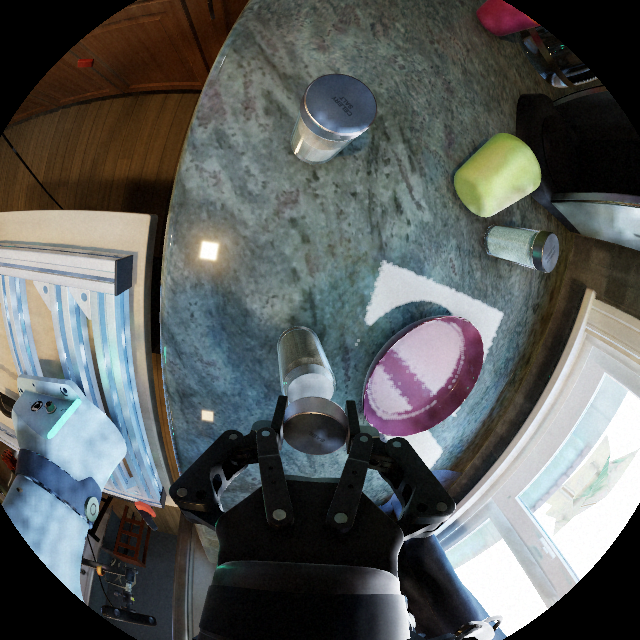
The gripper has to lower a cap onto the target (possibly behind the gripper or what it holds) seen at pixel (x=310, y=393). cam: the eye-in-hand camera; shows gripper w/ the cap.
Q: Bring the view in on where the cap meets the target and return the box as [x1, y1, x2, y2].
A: [240, 350, 360, 470]
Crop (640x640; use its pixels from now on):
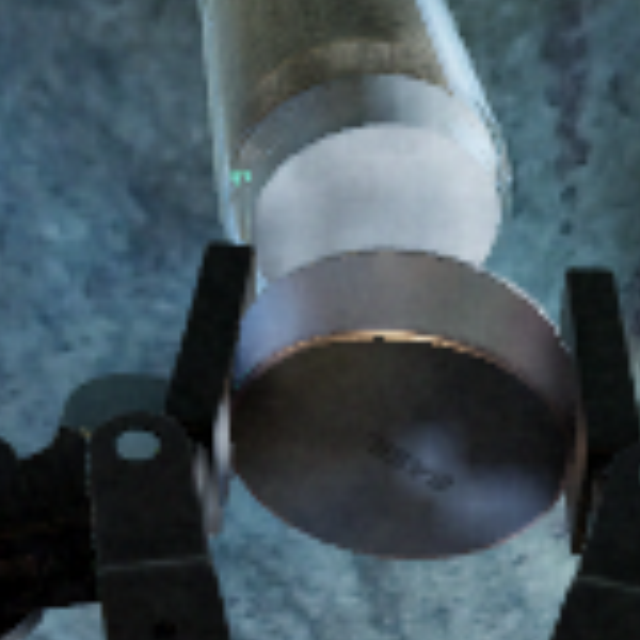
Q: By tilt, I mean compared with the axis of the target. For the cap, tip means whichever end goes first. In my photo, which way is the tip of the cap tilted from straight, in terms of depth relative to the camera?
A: Away from the camera
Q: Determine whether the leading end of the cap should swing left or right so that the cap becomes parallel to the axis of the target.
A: left
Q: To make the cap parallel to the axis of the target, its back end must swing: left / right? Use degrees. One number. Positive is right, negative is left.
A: 15
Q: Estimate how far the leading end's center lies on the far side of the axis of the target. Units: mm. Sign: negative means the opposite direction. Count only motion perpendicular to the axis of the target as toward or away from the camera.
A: 5.5
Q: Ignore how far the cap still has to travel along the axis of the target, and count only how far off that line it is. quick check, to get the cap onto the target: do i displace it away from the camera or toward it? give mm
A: toward the camera, 5.5 mm
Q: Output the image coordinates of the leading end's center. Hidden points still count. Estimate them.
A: (402, 374)
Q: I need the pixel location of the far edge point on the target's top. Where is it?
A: (402, 331)
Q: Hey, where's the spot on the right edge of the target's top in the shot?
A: (512, 198)
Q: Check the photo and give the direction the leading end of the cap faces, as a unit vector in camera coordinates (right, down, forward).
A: [0.07, -0.36, 0.93]
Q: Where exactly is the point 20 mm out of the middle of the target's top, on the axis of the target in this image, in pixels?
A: (402, 326)
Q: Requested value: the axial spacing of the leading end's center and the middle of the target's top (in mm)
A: 23.5 mm
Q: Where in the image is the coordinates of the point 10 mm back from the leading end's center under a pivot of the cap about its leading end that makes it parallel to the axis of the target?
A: (416, 428)
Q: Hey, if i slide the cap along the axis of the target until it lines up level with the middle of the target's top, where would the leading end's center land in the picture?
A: (372, 264)
